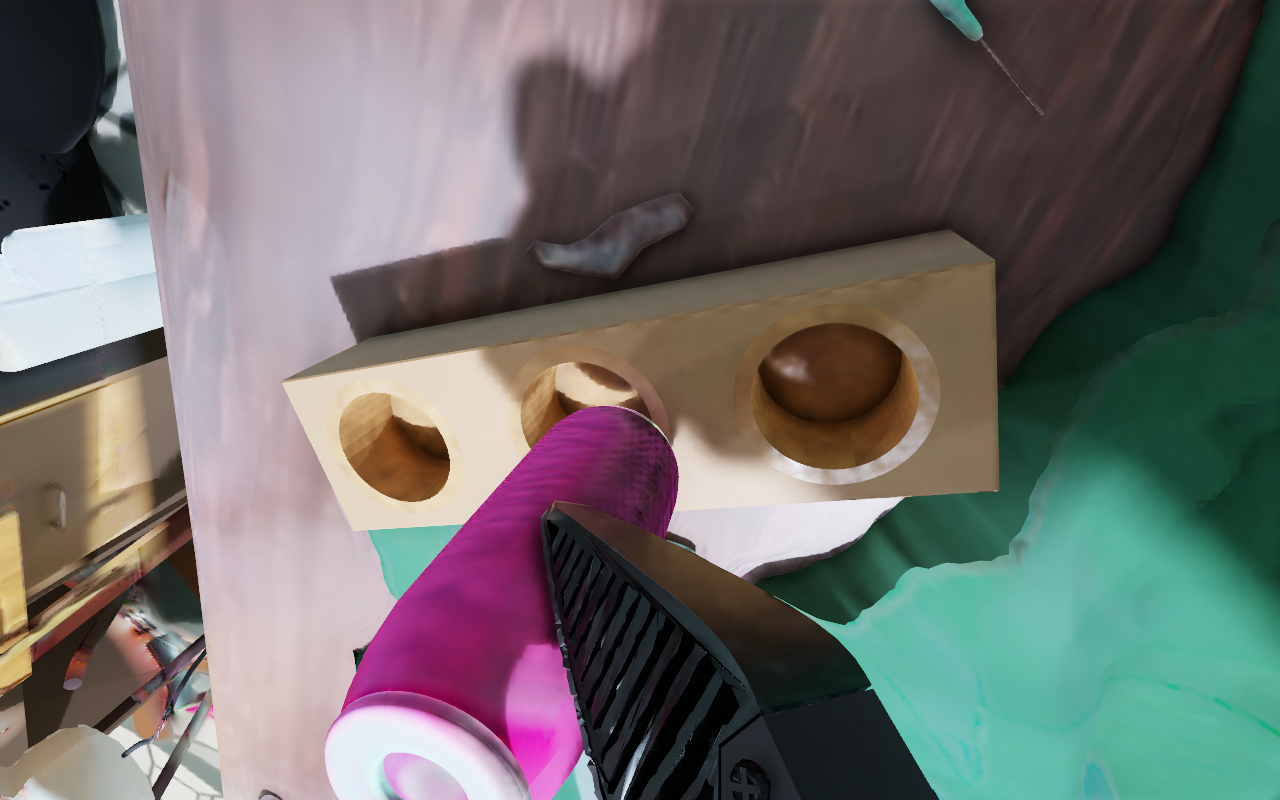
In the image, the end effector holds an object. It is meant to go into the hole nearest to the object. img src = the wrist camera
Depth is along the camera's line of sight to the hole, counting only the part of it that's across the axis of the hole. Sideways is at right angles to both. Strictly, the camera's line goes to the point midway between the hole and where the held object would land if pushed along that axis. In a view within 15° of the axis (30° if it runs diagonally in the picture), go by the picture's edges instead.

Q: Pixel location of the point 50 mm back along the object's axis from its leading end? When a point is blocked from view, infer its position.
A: (556, 561)

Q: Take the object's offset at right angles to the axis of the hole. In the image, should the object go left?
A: Yes

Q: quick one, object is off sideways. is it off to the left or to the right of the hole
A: to the right

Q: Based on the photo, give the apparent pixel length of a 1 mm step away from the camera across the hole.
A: 2.7

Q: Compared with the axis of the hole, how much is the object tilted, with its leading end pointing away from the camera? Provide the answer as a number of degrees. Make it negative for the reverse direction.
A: 5

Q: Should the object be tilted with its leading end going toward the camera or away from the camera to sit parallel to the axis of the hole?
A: Toward

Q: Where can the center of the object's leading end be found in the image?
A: (615, 462)

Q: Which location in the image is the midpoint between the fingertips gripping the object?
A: (501, 567)

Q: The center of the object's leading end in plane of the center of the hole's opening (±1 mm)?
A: No

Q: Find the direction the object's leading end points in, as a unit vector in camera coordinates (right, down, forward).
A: [0.22, -0.34, 0.92]

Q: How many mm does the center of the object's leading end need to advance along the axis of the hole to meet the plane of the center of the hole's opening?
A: 11 mm

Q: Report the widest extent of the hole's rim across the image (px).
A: 140 px

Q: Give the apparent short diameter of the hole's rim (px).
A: 117 px

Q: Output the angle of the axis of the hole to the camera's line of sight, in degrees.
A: 33°

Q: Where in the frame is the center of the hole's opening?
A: (585, 427)
